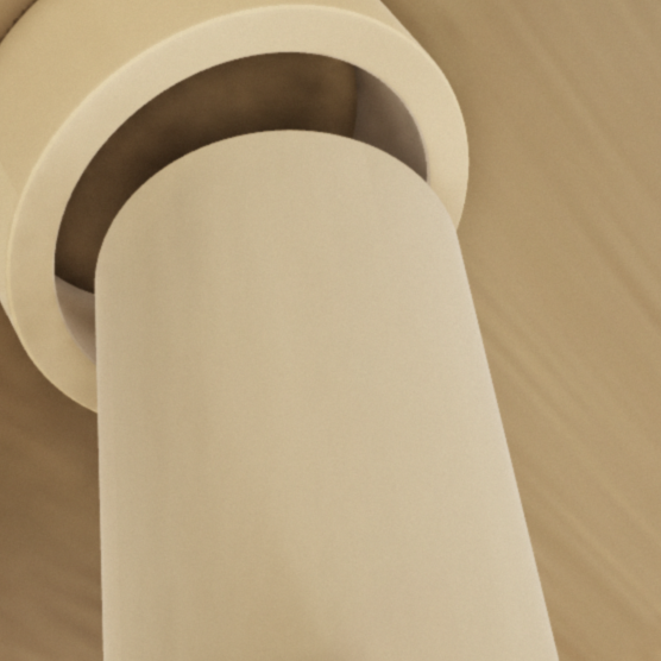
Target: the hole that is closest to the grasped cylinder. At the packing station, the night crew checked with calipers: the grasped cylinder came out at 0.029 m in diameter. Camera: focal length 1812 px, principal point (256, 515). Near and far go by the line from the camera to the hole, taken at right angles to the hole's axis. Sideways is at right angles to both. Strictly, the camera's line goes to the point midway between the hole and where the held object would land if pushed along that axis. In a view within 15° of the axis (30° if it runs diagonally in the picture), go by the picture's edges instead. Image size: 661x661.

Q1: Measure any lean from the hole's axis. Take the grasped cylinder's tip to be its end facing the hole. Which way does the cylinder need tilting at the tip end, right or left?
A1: Left
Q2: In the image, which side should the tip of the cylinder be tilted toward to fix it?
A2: Left
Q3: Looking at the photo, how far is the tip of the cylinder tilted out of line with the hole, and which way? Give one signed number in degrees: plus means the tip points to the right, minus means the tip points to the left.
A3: 16.8°
